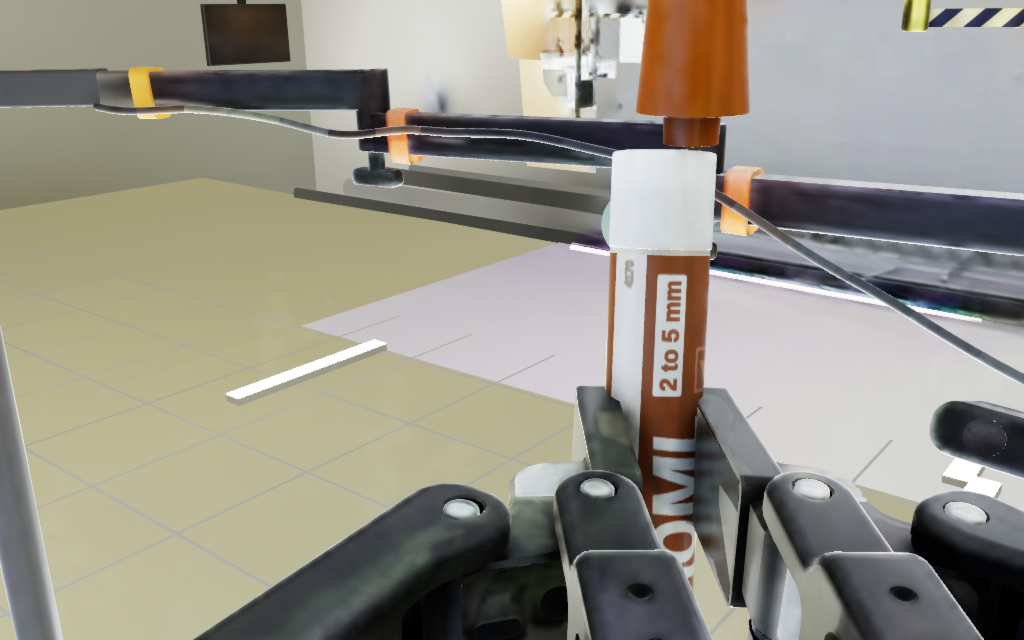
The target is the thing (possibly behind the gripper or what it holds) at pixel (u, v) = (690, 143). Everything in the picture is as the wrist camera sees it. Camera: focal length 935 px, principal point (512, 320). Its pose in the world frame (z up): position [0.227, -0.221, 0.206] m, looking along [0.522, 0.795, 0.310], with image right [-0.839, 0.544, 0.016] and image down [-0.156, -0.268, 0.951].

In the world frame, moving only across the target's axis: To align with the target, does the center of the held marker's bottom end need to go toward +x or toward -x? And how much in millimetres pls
5.5 mm -x
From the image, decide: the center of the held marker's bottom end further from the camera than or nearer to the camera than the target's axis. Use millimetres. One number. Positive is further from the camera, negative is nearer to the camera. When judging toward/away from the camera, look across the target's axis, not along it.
3.6
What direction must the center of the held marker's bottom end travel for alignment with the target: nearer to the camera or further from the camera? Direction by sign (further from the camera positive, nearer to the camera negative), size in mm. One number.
-3.6
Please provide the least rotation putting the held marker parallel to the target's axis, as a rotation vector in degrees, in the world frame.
[-11, 4, 0]
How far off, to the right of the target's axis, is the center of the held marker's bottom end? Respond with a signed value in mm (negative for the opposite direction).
-4.4
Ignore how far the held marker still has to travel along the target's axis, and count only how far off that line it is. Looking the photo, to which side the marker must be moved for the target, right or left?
Right
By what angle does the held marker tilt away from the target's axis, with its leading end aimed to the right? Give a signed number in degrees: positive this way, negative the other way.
0
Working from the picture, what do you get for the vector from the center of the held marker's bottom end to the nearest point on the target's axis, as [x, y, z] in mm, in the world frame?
[-5.5, -1.6, 0.0]
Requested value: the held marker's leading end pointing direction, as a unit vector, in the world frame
[0.08, 0.20, -0.98]
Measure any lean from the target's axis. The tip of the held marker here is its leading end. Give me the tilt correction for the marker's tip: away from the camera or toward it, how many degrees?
Toward the camera, 12°
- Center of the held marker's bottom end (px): (664, 152)
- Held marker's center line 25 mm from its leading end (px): (657, 296)
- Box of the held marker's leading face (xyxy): [612, 148, 716, 156]
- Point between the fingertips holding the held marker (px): (646, 437)
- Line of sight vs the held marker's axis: 86°
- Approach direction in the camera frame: [-0.02, -0.95, -0.31]
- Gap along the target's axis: 2.1 mm
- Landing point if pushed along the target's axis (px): (664, 140)
